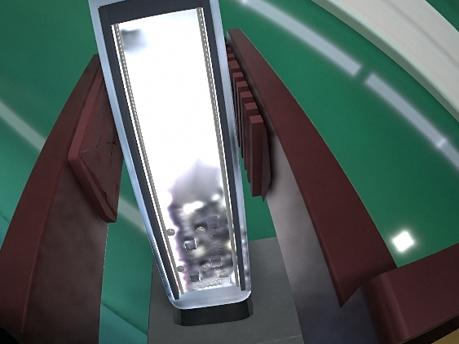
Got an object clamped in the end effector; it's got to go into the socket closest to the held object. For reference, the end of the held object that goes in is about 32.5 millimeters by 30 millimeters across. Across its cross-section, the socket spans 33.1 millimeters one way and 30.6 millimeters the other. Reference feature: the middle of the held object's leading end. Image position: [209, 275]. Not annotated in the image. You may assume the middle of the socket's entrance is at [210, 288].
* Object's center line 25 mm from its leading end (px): [199, 226]
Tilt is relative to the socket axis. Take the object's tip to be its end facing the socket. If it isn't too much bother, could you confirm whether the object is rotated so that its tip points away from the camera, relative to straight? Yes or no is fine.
No
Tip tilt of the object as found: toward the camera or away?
As found, the tip is tilted 6.0° toward the camera.
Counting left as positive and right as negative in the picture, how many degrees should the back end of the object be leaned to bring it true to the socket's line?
-1.6°
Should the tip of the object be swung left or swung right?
It should be swung left.
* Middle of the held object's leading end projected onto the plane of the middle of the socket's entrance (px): [210, 282]
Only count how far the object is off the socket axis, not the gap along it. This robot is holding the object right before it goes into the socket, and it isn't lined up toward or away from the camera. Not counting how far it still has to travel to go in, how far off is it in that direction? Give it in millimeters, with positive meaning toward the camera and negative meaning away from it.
-3.3 mm
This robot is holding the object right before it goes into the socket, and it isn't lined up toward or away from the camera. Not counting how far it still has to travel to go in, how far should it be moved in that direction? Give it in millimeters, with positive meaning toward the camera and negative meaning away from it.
+3.3 mm
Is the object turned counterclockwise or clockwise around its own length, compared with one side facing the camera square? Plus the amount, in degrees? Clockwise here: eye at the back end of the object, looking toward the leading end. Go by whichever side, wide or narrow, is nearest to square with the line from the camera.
Clockwise, 4.3°
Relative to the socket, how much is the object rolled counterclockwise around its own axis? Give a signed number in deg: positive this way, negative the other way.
0.1
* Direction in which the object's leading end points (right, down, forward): [0.16, 0.90, 0.39]
